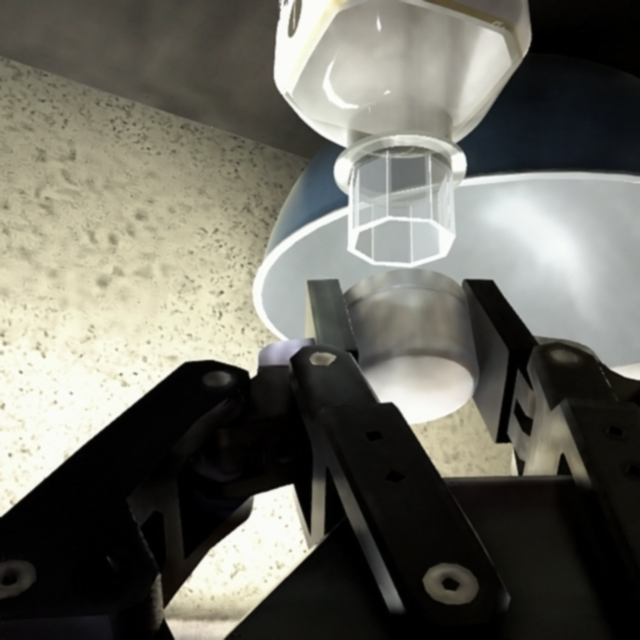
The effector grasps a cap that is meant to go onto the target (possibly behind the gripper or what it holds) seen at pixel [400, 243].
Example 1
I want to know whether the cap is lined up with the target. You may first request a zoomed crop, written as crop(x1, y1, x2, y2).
crop(240, 120, 550, 430)
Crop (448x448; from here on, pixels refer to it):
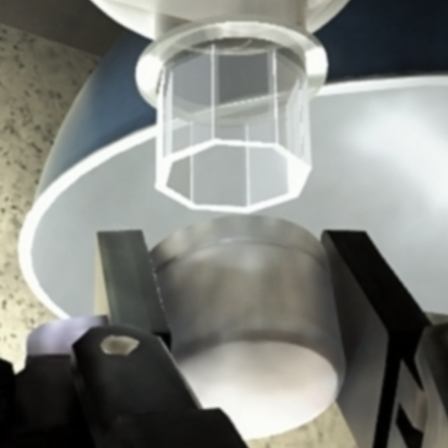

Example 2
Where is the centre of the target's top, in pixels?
(231, 178)

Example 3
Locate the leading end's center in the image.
(230, 279)

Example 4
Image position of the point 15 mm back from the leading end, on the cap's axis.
(242, 355)

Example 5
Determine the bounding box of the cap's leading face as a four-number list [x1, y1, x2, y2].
[133, 213, 329, 335]

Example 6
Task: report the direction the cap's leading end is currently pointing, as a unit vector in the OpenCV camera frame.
[-0.05, -0.78, 0.62]

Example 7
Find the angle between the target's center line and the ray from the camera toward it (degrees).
62°

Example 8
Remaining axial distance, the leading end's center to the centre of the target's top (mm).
18.2 mm

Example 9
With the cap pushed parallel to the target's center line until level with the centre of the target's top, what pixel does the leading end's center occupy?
(229, 178)

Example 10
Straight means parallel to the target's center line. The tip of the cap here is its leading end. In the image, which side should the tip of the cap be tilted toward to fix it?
Right

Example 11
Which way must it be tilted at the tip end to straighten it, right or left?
right

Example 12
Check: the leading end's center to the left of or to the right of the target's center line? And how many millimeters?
Left, 0.3 mm

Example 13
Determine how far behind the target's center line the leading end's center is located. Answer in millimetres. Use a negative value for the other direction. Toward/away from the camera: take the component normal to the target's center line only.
0.1

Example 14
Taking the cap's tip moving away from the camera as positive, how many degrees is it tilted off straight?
16°
